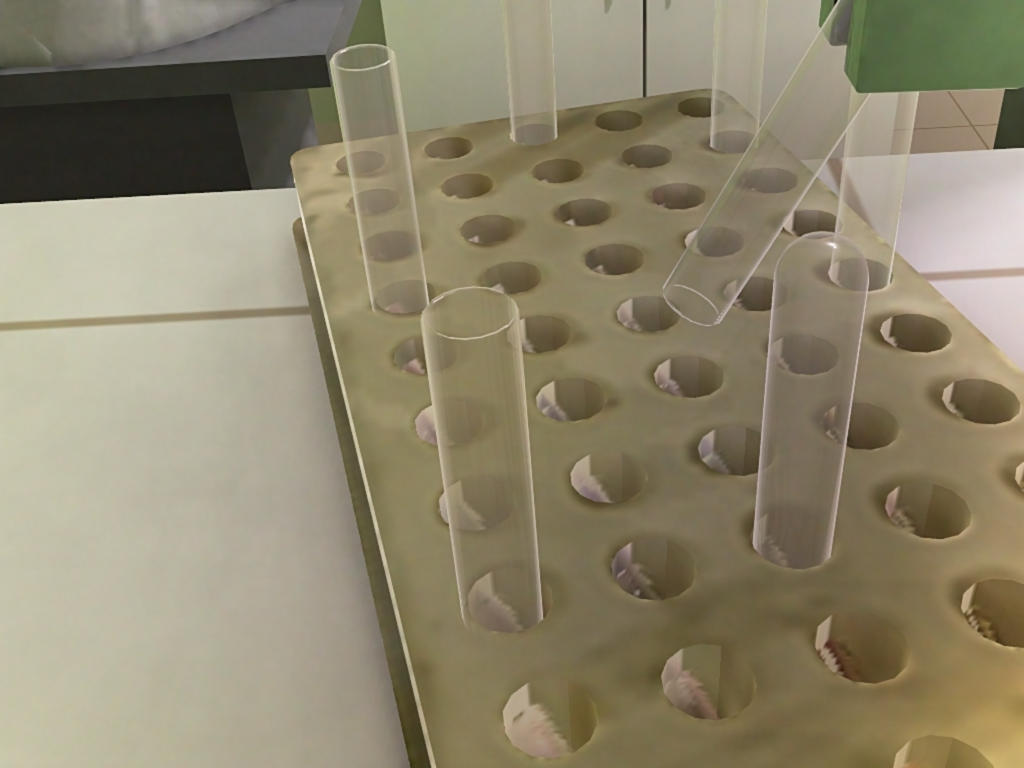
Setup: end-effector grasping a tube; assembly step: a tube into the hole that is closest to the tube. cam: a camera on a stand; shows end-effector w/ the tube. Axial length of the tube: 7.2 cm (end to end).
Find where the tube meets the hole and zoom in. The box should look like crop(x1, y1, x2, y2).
crop(440, 90, 880, 530)
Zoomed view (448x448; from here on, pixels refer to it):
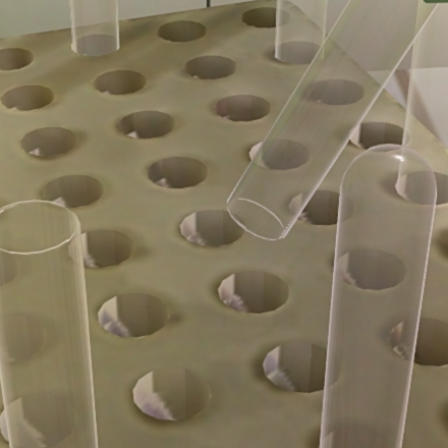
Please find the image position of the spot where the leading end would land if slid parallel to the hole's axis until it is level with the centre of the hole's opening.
(253, 289)
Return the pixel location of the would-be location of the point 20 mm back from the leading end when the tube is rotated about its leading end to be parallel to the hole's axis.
(259, 112)
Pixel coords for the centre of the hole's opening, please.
(253, 291)
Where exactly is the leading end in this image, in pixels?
(255, 219)
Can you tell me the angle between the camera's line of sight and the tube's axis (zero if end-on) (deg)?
64 deg
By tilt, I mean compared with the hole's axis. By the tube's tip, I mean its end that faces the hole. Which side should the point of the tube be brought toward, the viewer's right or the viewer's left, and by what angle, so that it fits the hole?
The viewer's right, 27°
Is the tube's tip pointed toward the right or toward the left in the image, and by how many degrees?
Toward the left, 27°
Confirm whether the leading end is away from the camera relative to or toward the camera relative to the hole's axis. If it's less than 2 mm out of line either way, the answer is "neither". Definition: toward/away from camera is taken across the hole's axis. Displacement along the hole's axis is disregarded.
neither
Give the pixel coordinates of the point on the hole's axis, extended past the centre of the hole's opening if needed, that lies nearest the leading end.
(256, 221)
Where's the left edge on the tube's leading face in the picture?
(225, 204)
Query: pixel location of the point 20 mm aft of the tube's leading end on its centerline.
(317, 121)
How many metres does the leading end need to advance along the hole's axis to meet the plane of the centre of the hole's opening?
0.015 m
